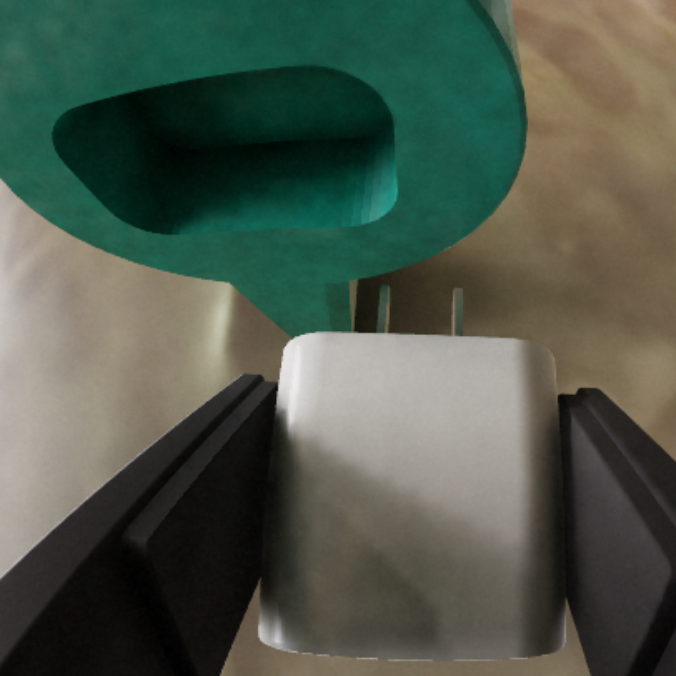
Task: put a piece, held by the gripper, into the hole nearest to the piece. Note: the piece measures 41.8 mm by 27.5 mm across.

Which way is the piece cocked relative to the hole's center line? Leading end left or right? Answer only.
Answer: right
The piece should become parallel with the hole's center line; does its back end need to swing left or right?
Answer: right
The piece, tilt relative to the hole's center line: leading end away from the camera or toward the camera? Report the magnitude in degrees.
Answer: away, 8°
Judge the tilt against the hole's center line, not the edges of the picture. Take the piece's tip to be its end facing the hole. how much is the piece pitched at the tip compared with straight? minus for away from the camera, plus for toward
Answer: -8°
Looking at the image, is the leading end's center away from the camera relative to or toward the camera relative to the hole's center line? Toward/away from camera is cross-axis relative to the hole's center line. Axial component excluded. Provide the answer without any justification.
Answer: away
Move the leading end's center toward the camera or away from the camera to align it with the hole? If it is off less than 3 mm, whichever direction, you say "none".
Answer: toward
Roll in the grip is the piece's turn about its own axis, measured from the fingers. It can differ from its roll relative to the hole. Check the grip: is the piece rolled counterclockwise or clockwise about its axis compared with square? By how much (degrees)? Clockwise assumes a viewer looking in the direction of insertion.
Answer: clockwise, 1°
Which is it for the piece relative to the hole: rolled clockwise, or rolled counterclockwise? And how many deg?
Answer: 0°
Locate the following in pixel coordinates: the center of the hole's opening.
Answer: [221, 168]
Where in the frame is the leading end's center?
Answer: [421, 289]
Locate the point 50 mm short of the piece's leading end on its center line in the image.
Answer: [412, 587]
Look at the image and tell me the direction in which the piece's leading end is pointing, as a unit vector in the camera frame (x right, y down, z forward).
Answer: [0.01, -0.93, 0.37]
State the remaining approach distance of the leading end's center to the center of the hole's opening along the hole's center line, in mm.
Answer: 5 mm
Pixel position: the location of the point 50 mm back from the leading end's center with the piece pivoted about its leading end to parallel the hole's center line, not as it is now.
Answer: [416, 582]
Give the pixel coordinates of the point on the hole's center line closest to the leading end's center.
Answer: [213, 197]
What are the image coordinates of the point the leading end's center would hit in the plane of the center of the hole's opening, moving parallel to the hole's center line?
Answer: [422, 265]
